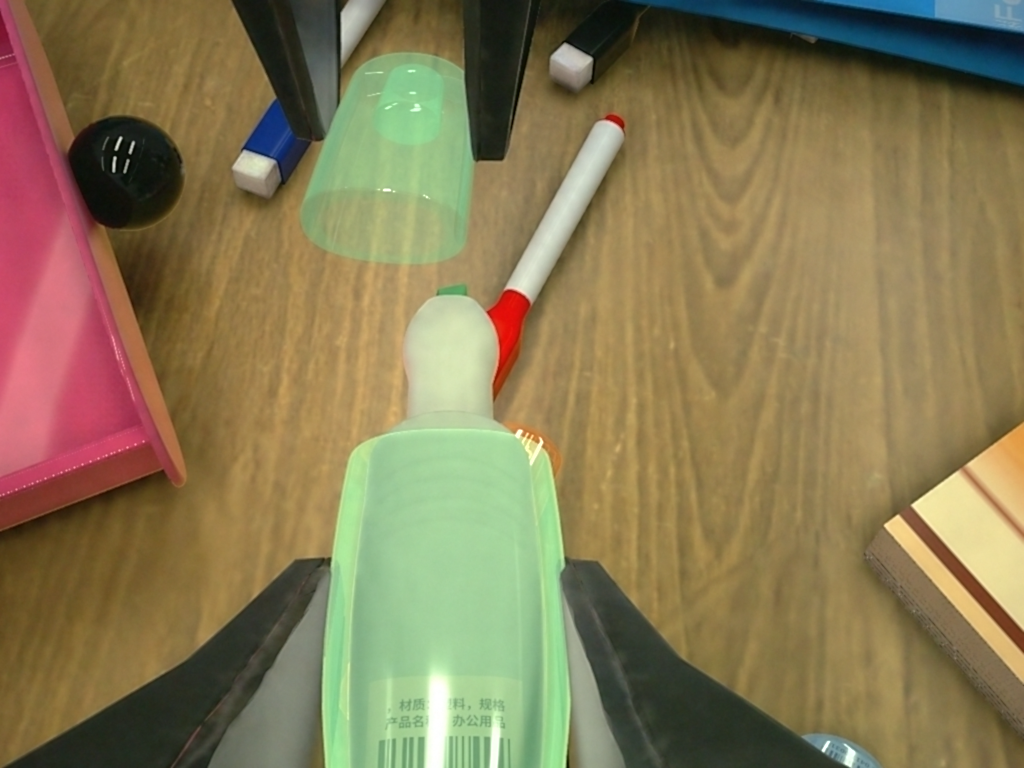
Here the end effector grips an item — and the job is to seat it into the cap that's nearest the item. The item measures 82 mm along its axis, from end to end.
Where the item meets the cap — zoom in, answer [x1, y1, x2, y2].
[230, 60, 730, 560]
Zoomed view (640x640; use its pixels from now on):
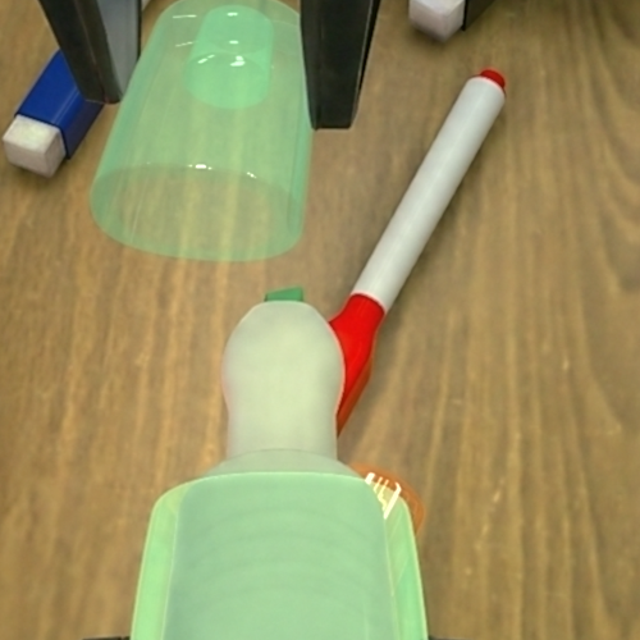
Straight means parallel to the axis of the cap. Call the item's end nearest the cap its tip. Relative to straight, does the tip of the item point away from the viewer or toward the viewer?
away
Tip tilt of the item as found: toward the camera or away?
As found, the tip is tilted 5° away from the camera.
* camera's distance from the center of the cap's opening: 18.4 cm
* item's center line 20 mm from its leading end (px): x=282, y=419
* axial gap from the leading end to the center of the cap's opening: 11 mm
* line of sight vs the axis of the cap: 44 degrees
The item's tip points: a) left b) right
a
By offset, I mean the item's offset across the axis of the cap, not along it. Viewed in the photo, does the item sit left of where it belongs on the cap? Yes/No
No
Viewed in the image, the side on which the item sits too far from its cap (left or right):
Right
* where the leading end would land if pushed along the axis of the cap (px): x=295, y=222
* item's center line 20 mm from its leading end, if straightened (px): x=261, y=426
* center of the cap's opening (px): x=195, y=215
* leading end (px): x=284, y=288
